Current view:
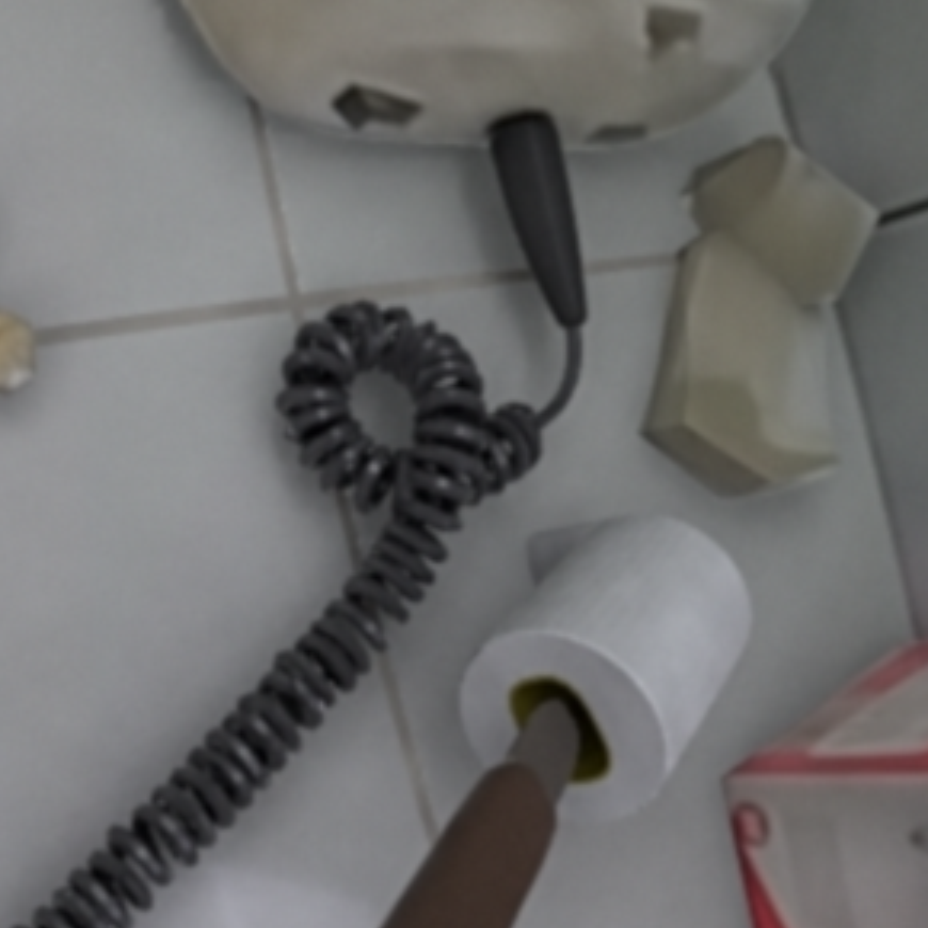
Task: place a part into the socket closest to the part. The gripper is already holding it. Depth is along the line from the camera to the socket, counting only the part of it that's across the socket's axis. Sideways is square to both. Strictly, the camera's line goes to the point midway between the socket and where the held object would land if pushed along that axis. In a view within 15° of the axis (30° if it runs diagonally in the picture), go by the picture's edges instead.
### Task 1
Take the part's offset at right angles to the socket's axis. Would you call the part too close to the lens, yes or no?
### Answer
Yes

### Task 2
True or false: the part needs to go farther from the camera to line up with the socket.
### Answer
True

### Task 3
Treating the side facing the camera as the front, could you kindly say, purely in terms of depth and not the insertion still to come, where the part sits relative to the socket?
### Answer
In front of it

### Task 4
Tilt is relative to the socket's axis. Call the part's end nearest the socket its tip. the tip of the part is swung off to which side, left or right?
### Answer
left
